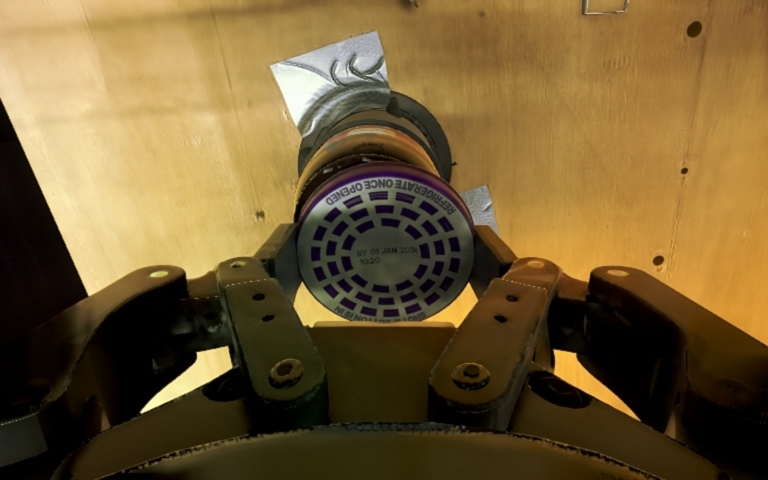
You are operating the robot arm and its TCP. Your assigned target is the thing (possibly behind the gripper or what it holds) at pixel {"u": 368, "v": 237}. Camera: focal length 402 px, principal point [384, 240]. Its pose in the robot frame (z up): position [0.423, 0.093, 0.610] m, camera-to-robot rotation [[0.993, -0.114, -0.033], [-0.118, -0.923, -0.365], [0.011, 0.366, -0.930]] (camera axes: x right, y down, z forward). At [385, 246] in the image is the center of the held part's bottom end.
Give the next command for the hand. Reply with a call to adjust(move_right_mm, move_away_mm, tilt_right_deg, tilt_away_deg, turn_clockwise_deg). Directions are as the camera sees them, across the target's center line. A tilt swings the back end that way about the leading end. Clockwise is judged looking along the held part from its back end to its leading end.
adjust(-6.5, -0.6, 1, -9, 0)
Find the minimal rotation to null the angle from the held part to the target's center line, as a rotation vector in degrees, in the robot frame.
[-9, 2, 0]
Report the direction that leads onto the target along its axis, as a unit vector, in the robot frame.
[0.00, 0.00, -1.00]
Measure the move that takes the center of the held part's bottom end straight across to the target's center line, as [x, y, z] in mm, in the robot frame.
[-6.4, 1.5, 0.0]
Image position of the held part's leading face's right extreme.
[474, 248]
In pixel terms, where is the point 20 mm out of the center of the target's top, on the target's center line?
[367, 258]
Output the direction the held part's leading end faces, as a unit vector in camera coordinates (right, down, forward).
[0.01, -0.51, 0.86]
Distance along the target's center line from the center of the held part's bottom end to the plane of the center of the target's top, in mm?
7 mm
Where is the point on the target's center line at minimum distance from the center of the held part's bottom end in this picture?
[368, 244]
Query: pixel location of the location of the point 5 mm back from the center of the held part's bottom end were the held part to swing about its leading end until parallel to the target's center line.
[385, 251]
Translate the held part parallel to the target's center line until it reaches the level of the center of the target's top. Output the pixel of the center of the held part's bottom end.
[385, 239]
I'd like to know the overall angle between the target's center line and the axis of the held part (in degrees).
9
